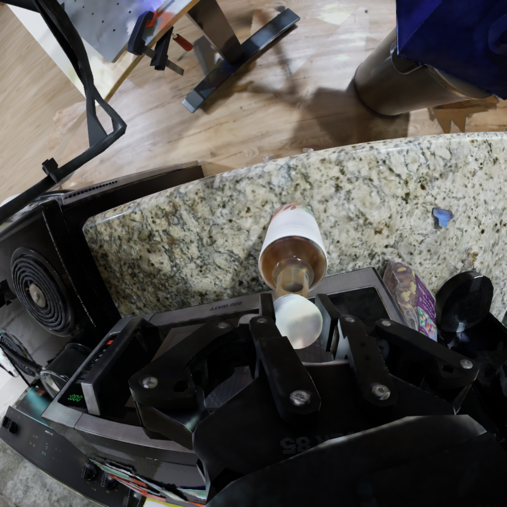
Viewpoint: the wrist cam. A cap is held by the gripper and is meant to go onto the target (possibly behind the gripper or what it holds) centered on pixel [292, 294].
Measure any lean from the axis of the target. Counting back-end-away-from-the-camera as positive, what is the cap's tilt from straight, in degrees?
-22 degrees
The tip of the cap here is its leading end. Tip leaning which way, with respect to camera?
Away from the camera.
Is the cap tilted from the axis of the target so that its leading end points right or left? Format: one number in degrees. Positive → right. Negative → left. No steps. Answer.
-9
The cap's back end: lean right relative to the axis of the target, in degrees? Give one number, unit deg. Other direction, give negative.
+9
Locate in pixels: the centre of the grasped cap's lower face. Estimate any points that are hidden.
(291, 316)
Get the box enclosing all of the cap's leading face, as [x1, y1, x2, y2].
[268, 293, 313, 338]
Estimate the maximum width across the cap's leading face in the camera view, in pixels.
46 px
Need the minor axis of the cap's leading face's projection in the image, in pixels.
44 px
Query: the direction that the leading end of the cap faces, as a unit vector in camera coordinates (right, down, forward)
[-0.01, -0.02, 1.00]
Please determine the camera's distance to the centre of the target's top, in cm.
19.8 cm
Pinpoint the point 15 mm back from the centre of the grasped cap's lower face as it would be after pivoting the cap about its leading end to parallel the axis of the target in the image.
(290, 331)
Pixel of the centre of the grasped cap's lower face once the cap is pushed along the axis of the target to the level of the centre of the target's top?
(291, 294)
